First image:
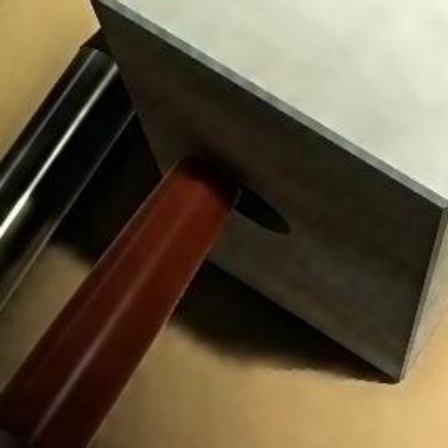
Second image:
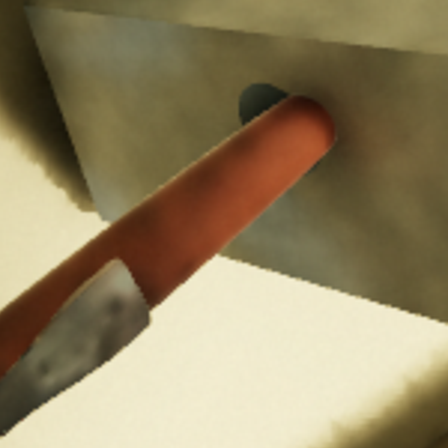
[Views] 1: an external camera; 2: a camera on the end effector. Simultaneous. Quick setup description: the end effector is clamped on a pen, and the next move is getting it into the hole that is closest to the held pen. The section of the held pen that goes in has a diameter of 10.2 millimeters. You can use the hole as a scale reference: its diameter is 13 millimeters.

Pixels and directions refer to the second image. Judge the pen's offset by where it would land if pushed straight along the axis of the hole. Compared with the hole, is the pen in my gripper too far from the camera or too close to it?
It's too close to the camera.
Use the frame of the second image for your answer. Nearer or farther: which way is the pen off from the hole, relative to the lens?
Nearer
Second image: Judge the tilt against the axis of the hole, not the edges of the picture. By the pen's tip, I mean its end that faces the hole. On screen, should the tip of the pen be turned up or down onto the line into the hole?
down
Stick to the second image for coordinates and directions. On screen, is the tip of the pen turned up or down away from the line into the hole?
up
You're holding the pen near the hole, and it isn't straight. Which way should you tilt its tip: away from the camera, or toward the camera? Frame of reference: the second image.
toward
